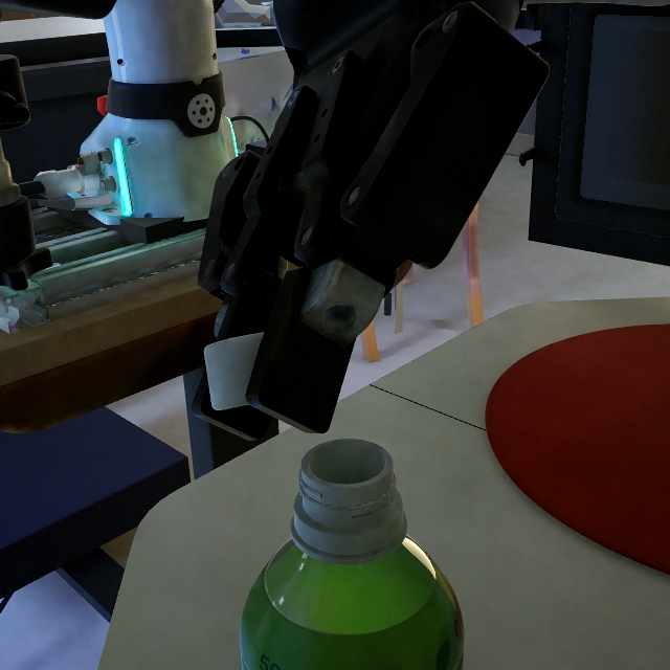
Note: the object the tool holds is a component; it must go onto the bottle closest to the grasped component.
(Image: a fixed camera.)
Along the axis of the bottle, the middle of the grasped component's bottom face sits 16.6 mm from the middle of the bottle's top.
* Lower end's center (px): (269, 401)
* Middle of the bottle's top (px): (346, 461)
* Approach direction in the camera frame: [0.03, 0.91, 0.41]
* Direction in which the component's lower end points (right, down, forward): [0.17, 0.98, -0.08]
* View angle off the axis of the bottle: 58 deg
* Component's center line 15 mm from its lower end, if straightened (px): (265, 350)
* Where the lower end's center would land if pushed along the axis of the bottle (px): (272, 455)

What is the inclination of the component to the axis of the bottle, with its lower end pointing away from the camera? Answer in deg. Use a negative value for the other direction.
-29

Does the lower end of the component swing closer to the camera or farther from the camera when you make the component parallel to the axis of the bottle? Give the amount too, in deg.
Farther, 29 deg

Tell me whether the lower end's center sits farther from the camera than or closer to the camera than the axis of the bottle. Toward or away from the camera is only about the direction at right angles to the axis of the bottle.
Farther

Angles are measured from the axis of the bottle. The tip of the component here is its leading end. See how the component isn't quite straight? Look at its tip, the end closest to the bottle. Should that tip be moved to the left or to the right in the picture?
Left

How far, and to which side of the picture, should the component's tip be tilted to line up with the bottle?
7° to the left
